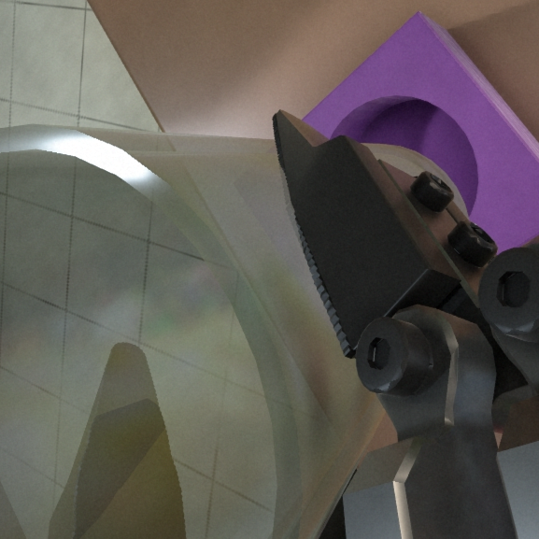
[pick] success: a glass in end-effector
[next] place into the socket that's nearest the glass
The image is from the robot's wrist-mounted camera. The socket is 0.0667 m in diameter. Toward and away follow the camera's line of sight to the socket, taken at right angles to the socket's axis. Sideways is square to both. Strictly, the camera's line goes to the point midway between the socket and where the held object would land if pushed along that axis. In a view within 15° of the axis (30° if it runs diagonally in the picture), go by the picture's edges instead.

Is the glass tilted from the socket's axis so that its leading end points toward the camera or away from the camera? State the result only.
Away
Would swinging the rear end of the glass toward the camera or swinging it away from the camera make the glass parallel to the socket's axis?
Away
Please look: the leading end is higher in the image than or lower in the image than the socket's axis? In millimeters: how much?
17 mm lower
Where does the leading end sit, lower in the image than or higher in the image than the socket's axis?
Lower
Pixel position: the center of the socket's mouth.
(394, 177)
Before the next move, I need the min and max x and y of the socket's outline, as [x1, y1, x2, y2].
[321, 95, 478, 257]
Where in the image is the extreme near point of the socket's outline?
(471, 144)
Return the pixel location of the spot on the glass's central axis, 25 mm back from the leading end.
(355, 245)
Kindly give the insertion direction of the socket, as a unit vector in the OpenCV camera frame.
[0.43, -0.09, 0.90]
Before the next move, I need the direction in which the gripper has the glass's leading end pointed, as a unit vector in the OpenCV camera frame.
[0.41, -0.08, 0.91]
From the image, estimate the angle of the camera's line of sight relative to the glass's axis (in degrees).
21
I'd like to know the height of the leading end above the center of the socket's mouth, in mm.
34
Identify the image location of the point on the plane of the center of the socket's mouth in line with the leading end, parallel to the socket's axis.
(408, 217)
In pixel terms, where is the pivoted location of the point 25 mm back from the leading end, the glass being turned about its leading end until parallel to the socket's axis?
(354, 246)
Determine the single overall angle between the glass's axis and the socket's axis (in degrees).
2
